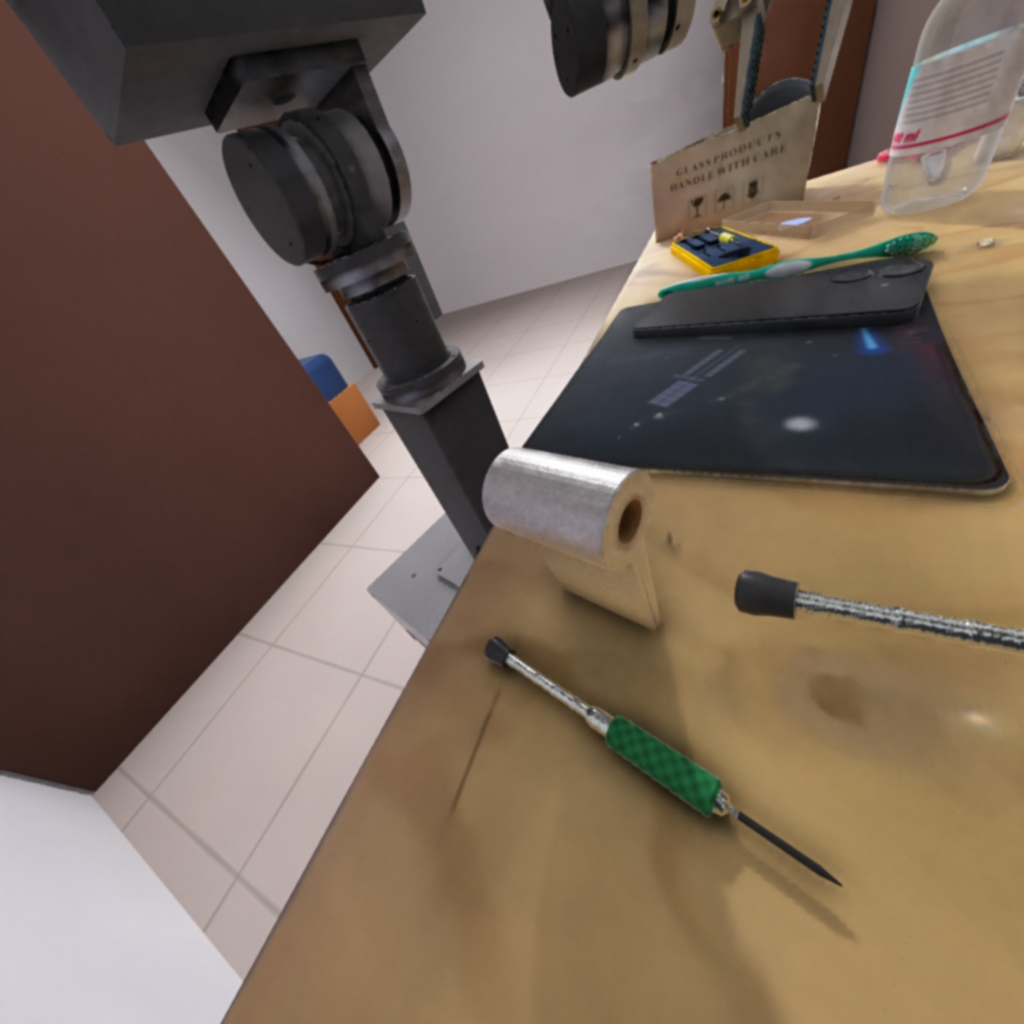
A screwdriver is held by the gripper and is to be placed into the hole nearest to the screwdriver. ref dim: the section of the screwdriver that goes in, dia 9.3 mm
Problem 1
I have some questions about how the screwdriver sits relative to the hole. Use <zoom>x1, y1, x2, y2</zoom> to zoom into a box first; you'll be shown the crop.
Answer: <zoom>480, 380, 970, 870</zoom>
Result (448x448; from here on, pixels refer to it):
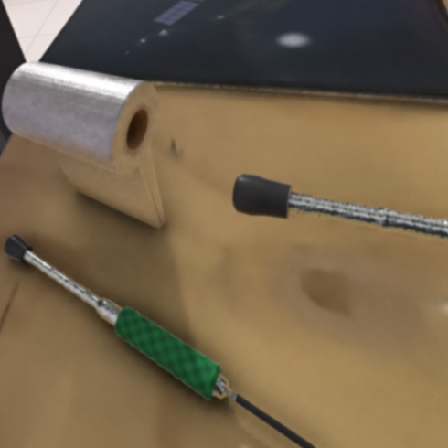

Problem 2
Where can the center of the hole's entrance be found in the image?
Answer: [137, 129]

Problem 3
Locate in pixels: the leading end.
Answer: [237, 192]

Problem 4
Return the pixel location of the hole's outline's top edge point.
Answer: [144, 108]

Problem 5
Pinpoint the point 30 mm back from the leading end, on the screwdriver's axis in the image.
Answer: [432, 228]

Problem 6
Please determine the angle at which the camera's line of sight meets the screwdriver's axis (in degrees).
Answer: 78°

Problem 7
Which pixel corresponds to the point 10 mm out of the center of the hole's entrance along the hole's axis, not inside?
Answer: [172, 139]

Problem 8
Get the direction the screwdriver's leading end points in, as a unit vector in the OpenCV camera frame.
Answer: [-0.72, -0.06, 0.69]

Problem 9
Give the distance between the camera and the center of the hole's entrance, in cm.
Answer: 10.2 cm

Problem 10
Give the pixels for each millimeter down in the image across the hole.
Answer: 3.5

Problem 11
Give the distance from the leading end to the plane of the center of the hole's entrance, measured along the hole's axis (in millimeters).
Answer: 27 mm

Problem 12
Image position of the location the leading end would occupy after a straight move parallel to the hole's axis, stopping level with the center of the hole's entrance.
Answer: [130, 155]

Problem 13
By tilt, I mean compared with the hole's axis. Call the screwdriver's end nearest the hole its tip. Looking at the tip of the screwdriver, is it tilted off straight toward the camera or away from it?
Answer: Away

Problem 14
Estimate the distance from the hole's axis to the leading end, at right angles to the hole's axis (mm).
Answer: 8 mm
